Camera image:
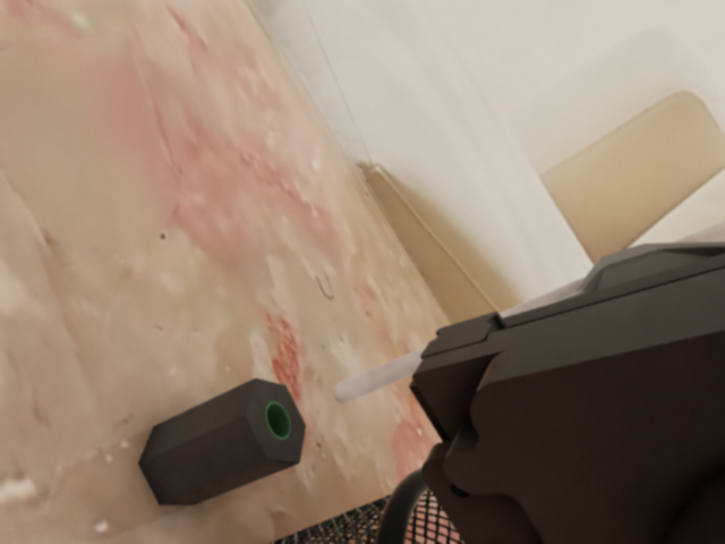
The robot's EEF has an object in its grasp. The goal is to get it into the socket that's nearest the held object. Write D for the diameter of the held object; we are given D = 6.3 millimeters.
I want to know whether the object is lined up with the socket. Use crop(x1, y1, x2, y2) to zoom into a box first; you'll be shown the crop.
crop(220, 310, 440, 530)
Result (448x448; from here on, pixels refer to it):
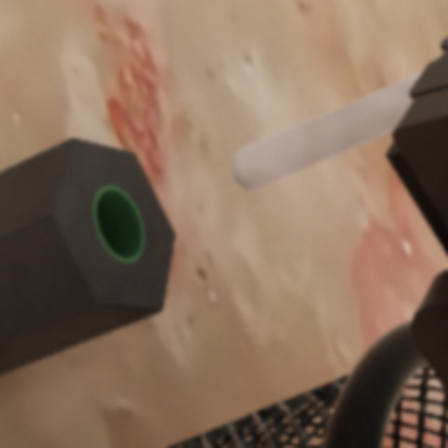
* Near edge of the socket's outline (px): (100, 231)
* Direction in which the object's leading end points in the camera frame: [-0.83, 0.42, 0.38]
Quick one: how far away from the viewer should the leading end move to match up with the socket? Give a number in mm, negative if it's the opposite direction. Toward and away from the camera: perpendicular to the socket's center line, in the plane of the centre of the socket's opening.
-3.8
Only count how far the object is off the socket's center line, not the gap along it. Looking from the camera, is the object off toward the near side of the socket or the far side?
Far side
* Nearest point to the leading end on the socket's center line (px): (222, 178)
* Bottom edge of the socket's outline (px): (132, 257)
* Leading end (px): (235, 175)
